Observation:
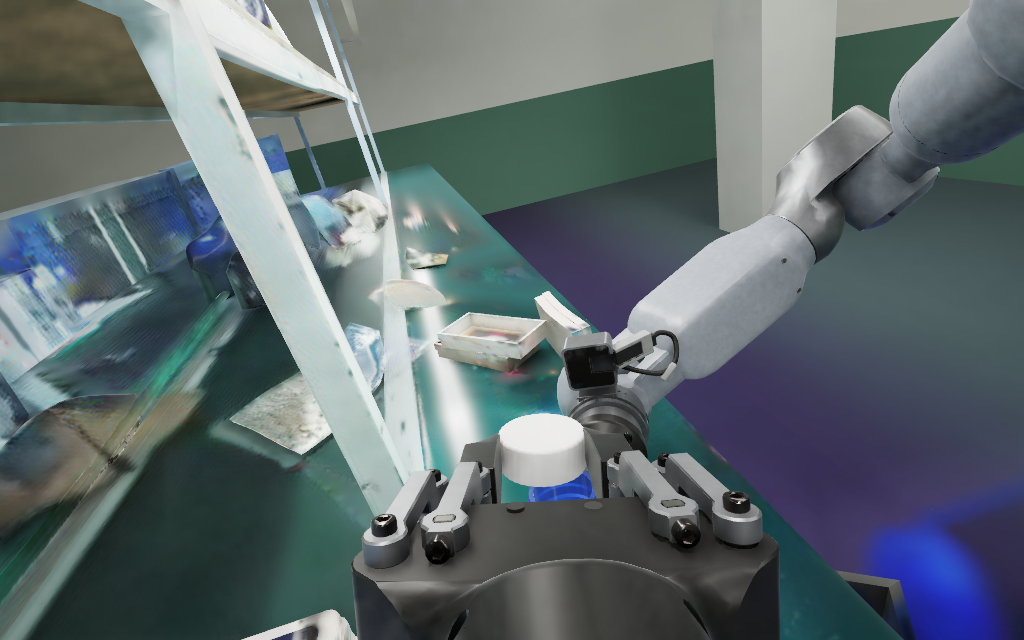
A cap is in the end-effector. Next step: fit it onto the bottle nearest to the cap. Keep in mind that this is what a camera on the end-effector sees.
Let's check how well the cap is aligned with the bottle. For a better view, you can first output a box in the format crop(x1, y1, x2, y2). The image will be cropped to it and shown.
crop(460, 380, 630, 550)
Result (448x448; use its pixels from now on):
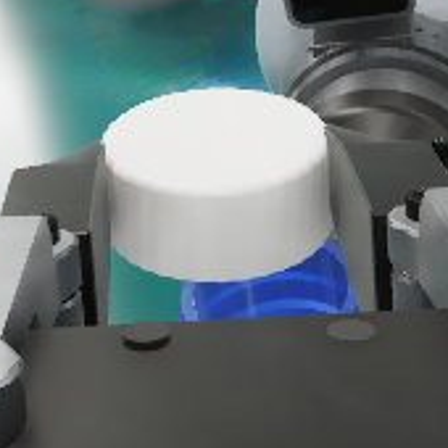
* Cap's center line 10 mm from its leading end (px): [215, 163]
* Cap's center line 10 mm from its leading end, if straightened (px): [208, 170]
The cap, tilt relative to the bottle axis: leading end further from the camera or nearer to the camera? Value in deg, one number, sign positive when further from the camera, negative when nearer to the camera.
-9
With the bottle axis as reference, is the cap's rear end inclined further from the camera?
Yes
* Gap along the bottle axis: 15.8 mm
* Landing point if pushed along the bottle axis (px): [235, 295]
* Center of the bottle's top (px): [269, 289]
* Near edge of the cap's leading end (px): [233, 282]
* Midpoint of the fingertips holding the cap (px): [213, 147]
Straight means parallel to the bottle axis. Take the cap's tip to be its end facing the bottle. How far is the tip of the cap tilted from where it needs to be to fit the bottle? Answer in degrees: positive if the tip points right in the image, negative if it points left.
-8°
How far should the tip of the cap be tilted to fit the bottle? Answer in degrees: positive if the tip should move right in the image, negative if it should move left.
+8°
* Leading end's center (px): [219, 220]
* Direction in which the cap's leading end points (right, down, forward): [0.07, 0.97, 0.24]
